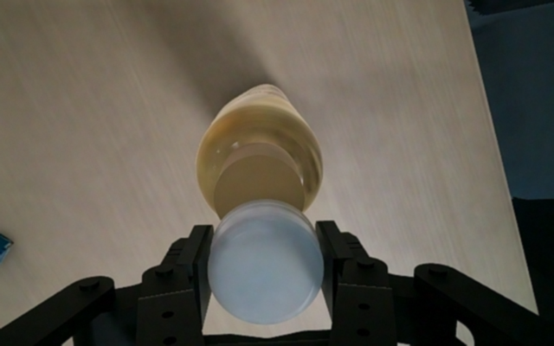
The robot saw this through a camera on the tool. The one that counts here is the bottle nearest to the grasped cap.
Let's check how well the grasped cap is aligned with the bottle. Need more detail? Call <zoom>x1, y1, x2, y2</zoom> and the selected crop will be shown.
<zoom>140, 26, 460, 346</zoom>
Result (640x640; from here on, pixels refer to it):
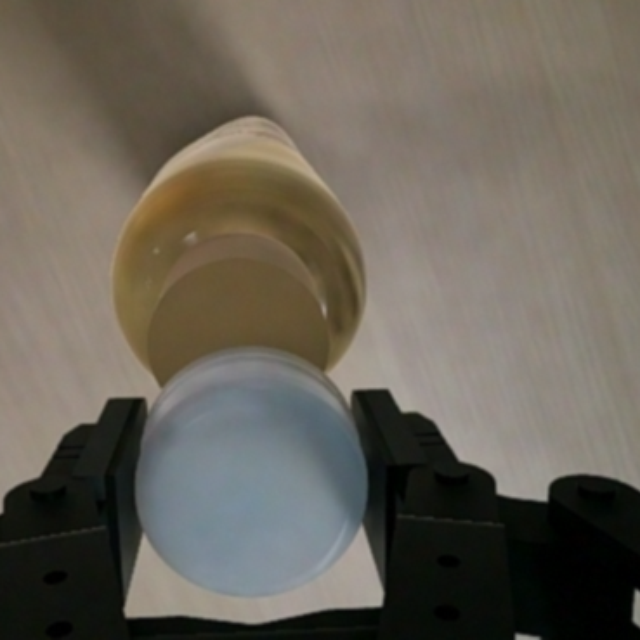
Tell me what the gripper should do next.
Swing the grasped cap's back end 5° to the far side, pivoting on its leading end. Move the grasped cap 2.3 mm left and 18.4 mm to the near side. Then guide it straight on.
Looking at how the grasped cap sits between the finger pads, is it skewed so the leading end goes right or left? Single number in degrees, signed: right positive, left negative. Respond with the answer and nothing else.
0
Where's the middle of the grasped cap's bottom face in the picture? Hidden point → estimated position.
(250, 449)
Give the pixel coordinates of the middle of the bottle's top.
(238, 346)
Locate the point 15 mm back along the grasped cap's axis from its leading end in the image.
(251, 482)
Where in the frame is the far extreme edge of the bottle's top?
(238, 430)
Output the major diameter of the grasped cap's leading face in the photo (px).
215
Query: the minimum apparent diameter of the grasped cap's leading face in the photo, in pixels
201
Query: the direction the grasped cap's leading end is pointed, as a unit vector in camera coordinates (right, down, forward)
[-0.05, -0.19, 0.98]
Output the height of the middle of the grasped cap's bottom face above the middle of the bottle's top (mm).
7.1
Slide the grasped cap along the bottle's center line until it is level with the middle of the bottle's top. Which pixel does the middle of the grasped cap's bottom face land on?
(250, 433)
